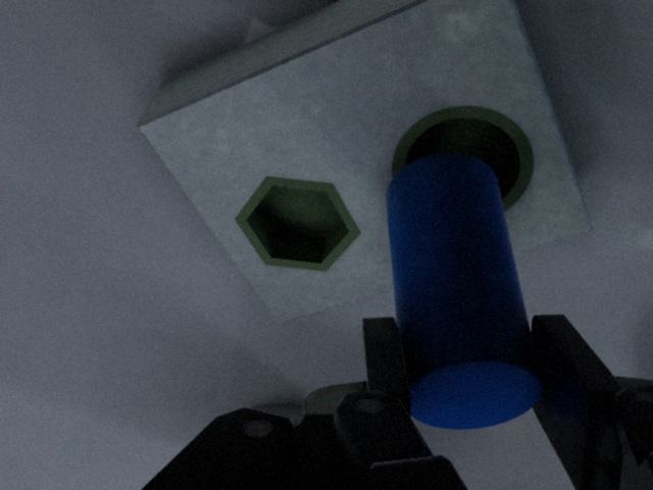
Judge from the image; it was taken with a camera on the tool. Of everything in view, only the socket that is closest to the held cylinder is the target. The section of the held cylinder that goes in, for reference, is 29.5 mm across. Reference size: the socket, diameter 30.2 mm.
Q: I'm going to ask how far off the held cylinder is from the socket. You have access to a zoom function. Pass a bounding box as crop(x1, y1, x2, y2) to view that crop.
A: crop(220, 60, 620, 460)
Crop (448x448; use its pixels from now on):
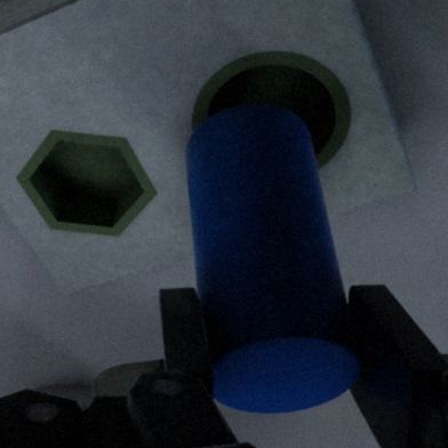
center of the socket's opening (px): [270, 121]
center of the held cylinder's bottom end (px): [247, 149]
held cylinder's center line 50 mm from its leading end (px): [276, 331]
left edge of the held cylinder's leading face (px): [185, 156]
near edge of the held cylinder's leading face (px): [245, 102]
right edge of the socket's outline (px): [336, 117]
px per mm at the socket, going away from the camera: 3.6
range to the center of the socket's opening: 20.2 cm
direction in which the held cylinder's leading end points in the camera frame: [-0.01, -0.76, 0.65]
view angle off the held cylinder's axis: 46°
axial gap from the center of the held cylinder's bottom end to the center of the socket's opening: 5.3 mm
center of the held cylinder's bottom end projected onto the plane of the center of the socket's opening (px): [247, 136]
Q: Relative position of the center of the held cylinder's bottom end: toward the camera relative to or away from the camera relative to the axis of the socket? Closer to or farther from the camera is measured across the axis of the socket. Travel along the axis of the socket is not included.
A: away
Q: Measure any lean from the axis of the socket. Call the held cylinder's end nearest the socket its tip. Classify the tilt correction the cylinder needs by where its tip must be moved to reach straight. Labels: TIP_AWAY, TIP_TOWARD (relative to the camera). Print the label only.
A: TIP_AWAY
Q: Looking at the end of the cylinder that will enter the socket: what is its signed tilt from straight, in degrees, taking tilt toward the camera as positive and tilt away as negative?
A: 12°
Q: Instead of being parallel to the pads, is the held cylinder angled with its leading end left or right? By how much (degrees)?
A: 0°
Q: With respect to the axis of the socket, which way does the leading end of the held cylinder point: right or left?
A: left
